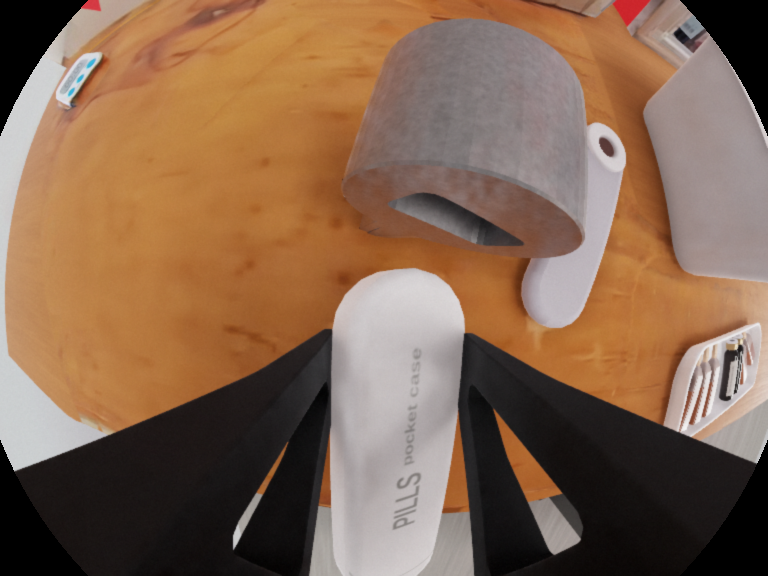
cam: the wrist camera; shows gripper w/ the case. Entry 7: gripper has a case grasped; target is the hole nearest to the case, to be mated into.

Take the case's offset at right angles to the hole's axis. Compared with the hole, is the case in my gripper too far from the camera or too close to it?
It's too far from the camera.
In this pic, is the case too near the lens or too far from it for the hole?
Too far
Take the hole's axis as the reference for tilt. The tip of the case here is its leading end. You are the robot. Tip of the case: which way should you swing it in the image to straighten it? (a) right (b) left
a
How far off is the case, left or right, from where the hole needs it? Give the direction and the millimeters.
12 mm left
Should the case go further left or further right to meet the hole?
right
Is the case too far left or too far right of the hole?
left
